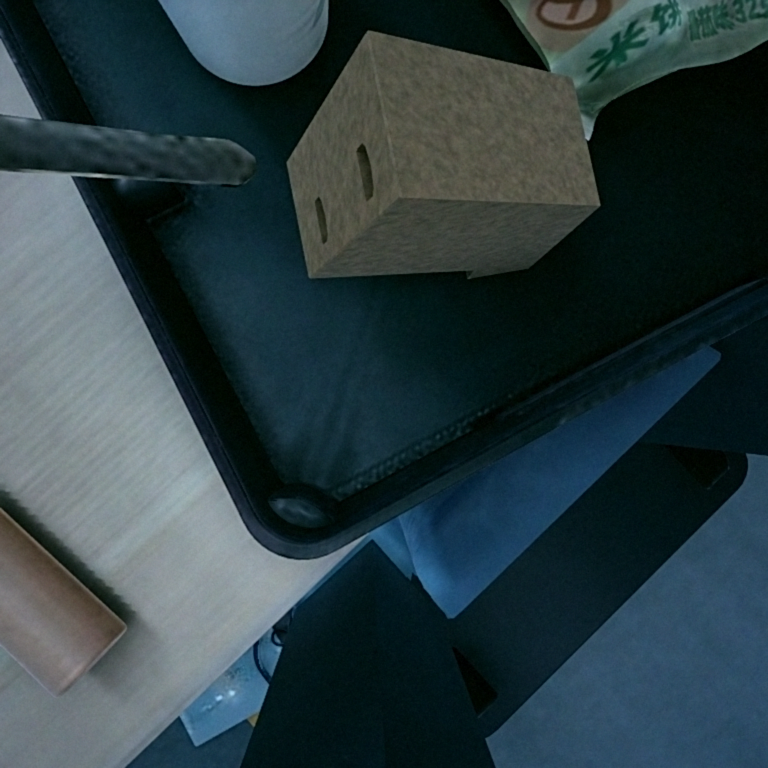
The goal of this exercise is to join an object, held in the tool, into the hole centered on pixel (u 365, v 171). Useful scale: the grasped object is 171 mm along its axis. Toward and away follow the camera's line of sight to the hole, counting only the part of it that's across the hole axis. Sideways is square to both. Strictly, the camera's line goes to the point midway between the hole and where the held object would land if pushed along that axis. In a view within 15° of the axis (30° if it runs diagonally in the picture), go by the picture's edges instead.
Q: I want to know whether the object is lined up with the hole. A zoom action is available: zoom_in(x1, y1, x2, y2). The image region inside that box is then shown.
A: zoom_in(0, 0, 450, 450)
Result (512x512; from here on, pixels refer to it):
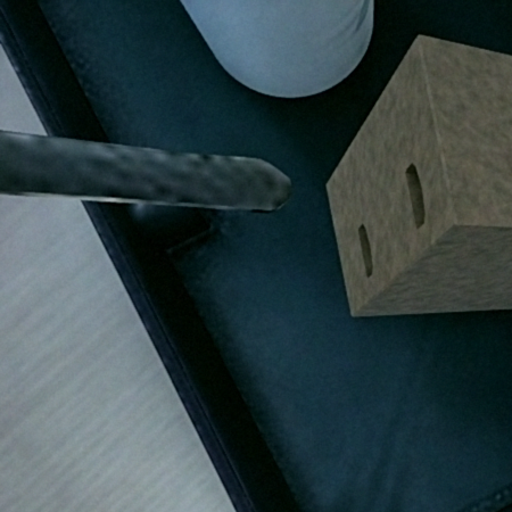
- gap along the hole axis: 0.0213 m
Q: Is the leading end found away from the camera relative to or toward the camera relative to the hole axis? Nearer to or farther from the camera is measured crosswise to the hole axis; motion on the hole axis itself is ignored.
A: away
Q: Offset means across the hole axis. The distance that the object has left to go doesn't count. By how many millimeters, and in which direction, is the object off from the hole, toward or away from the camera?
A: 10.1 mm away from the camera
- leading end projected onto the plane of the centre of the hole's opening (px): [392, 194]
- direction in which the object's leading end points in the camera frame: [0.82, -0.15, 0.56]
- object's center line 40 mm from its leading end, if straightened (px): [29, 170]
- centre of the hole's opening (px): [416, 194]
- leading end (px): [289, 187]
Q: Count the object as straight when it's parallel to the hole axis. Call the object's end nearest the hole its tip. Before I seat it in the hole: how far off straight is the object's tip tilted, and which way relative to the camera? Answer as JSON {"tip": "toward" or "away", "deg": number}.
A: {"tip": "away", "deg": 3.7}
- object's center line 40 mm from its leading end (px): [28, 161]
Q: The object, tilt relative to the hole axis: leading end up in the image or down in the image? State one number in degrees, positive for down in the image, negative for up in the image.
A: +1.7
